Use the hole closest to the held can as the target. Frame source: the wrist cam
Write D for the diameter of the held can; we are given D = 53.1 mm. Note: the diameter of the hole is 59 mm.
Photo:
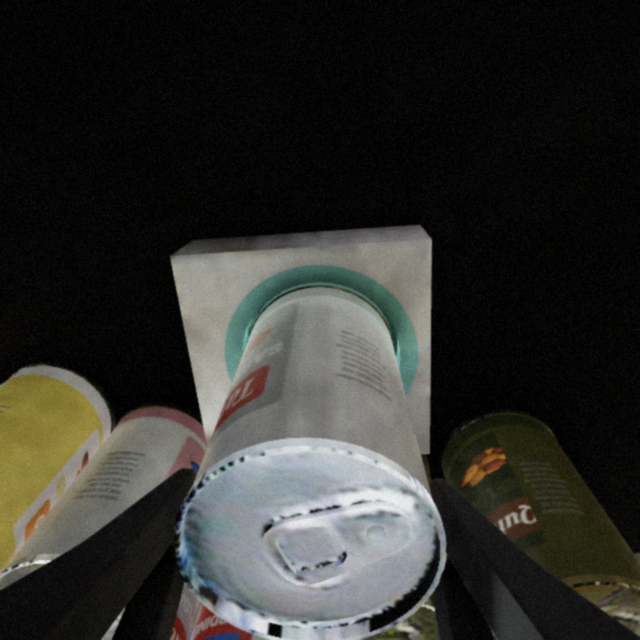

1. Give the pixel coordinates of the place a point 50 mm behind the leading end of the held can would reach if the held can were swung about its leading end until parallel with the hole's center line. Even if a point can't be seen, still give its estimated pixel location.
(311, 431)

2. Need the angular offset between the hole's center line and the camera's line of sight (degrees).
26.4°

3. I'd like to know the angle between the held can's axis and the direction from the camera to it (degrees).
27.2°

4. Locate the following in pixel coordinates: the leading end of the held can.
(320, 351)

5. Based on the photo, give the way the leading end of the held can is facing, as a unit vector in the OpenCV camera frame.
[0.03, -0.40, 0.92]

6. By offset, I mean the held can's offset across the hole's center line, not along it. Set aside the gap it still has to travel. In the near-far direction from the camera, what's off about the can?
It's too near the camera.

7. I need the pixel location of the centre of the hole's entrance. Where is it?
(320, 358)

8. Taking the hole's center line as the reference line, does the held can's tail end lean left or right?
right

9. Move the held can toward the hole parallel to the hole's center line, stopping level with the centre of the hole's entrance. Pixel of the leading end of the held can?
(320, 348)

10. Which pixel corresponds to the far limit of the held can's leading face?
(313, 412)

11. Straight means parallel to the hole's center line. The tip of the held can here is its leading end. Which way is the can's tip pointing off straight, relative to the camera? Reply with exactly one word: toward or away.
toward

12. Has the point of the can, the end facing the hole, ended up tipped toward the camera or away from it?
Toward the camera

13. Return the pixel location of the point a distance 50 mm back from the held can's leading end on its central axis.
(315, 436)
